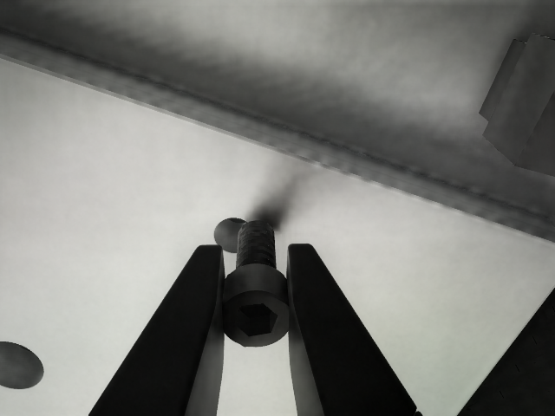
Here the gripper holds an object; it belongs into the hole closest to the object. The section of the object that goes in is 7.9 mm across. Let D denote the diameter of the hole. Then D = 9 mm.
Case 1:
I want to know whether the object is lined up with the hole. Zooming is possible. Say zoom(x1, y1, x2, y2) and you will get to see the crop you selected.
zoom(180, 180, 350, 350)
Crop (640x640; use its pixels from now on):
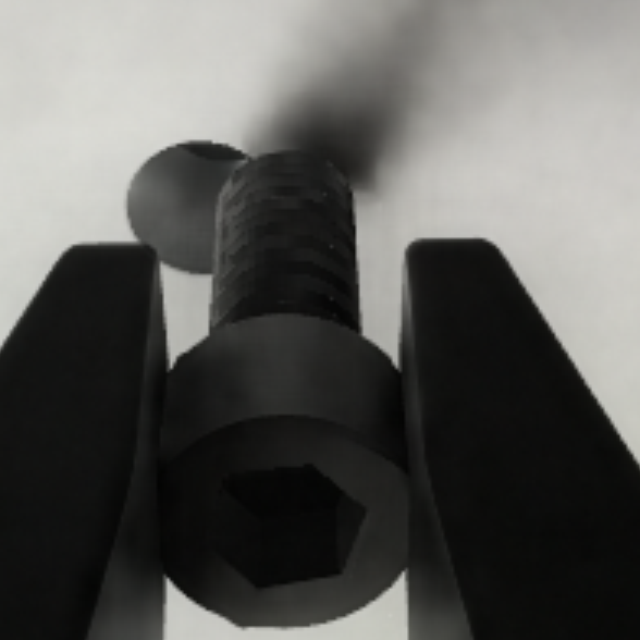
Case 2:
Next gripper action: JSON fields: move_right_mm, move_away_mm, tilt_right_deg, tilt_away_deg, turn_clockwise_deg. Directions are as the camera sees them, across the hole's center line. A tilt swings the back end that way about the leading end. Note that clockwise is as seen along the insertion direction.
{"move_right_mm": -4.7, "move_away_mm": 2.6, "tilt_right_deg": -3, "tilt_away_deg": 1, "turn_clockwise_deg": 0}
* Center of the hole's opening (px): (203, 209)
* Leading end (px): (285, 205)
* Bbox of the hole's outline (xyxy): [128, 143, 279, 274]
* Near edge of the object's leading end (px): (295, 144)
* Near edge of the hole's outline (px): (212, 143)
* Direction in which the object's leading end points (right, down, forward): [-0.04, -0.46, 0.89]
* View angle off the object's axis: 30 degrees
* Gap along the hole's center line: 2.4 mm
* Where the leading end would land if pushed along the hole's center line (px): (288, 184)
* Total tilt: 3 degrees
